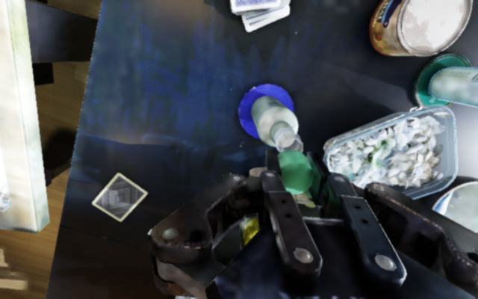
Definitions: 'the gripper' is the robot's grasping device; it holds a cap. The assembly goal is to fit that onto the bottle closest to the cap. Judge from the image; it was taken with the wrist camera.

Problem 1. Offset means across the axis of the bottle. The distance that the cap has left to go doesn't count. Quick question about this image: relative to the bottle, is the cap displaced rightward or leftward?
It's displaced leftward.

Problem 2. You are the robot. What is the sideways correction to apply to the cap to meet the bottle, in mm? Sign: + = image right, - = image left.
+11.3 mm

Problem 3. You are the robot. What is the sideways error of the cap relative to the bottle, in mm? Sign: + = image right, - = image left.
-11.3 mm

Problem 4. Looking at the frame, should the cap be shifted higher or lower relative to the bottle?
Lower

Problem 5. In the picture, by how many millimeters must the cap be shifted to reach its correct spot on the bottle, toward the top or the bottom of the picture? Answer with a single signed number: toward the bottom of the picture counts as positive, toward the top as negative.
+1.9 mm

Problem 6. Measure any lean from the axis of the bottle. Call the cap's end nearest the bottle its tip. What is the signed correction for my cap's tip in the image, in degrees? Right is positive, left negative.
-6°

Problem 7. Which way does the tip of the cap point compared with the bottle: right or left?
Right
